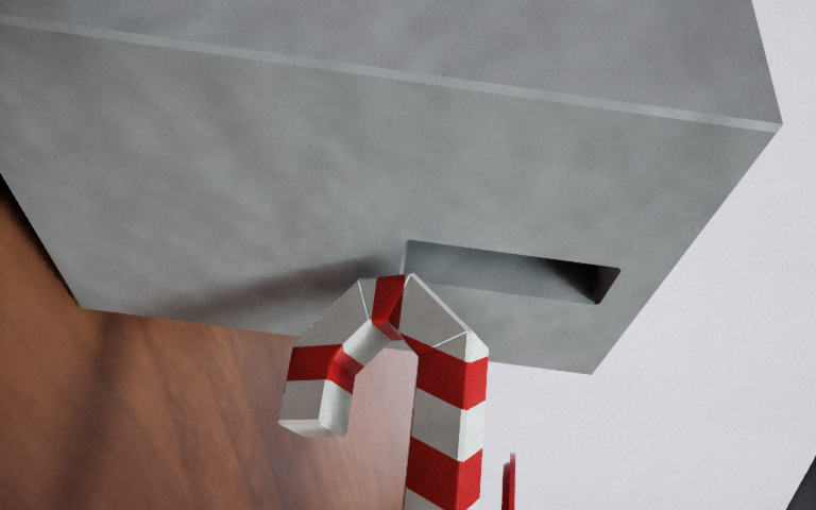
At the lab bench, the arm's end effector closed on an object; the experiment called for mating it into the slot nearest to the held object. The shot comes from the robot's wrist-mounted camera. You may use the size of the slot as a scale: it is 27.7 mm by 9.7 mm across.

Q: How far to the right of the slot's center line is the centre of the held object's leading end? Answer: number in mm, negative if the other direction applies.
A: -14
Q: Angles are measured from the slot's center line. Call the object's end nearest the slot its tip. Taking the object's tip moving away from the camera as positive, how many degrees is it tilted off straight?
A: -6°
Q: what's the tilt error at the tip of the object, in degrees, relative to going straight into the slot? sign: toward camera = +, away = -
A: +6°
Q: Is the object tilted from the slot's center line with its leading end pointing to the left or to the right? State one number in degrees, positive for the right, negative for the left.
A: 0
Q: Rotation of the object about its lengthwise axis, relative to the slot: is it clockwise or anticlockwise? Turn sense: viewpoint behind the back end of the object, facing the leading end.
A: Anticlockwise
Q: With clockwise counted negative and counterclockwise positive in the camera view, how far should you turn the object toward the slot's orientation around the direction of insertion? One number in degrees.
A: -29°
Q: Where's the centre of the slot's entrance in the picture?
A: [506, 273]
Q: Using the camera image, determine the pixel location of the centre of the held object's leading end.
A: [395, 285]
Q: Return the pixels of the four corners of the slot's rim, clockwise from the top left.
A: [404, 239], [622, 268], [598, 305], [398, 278]
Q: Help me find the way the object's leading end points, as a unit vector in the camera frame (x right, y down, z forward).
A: [0.11, -0.88, 0.46]
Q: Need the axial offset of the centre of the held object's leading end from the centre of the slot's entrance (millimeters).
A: 3
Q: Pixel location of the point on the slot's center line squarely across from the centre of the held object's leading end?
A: [505, 294]
